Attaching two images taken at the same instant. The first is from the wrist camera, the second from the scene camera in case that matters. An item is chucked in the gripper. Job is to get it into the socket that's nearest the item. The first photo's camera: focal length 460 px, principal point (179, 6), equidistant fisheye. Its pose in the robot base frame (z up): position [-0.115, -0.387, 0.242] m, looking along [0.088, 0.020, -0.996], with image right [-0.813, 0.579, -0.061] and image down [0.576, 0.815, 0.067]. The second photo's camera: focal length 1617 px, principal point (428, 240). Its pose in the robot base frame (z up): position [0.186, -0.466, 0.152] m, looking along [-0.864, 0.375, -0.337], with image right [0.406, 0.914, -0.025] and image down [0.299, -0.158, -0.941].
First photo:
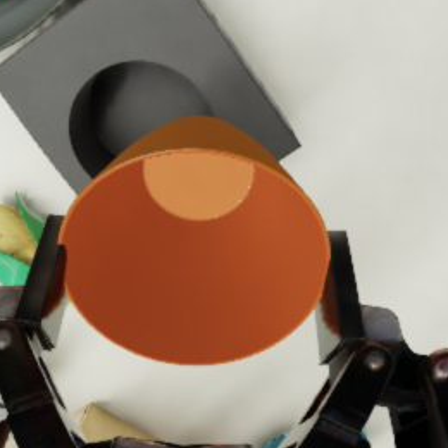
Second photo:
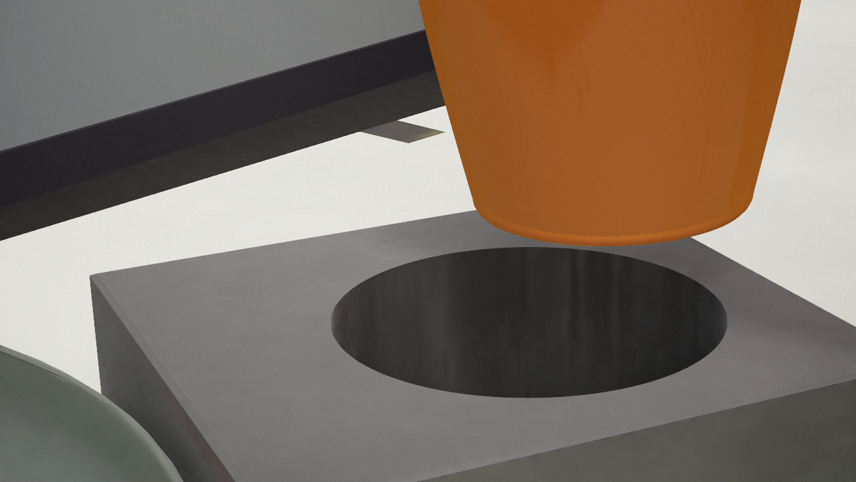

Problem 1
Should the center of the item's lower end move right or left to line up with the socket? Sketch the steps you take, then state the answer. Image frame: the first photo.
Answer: Leading end at (198, 170), socket at (140, 134)
Gap along the axis ≈ 12.1 mm
Pushed straight in, it lands at (199, 160)
Its miss has a component of 62.5 px right
Scale that way ≈ 2.18 px/mm
Offset = 62.5 / 2.18 = 28.7 mm
So: left

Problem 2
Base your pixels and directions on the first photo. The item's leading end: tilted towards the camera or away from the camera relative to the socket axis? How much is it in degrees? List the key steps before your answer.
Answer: Leading end at (198, 170)
50 mm back along its center line: (195, 225)
If it were straight, that would be at (195, 229)
The difference has a component of 3.7 px towards the camera
At about 2.48 px/mm, that's 3.7 / 2.48 = 1.5 mm
Its rear end leans asin(1.5 / 50) = 2° that way, so its leading end points away from the camera
So: away, 2°

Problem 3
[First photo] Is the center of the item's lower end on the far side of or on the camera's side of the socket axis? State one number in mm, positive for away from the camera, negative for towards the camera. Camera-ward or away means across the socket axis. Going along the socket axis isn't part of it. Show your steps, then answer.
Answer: The first photo: leading end at (198, 170), socket at (140, 134)
The second photo: leading end at (612, 203), socket at (527, 313)
Let g be the gap along the axis, d the offset away from the first photo's camera, and s the offset to the right in the first photo
s ≈ 28.7 mm
In the first photo it looks 5.4 mm out along the axis: 0.36 g + 0.92 d - 0.17 s = 5.4
In the second photo it looks 20.6 mm out along the axis: 0.93 g - 0.13 d + 0.36 s = 20.6
Solving: g = 11.9 mm, d = 6.5 mm
So: 6.5
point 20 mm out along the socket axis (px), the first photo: (134, 150)
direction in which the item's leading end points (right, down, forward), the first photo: [0.06, -0.04, 1.00]
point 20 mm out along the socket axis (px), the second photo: (527, 205)
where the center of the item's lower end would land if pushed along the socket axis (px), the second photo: (611, 264)

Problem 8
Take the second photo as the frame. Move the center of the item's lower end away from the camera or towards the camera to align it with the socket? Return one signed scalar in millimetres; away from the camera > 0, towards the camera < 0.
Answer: -25.2

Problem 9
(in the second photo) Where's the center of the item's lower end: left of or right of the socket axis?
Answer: right

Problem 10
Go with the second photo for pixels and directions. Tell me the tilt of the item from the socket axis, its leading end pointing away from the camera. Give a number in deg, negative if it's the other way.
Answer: 0
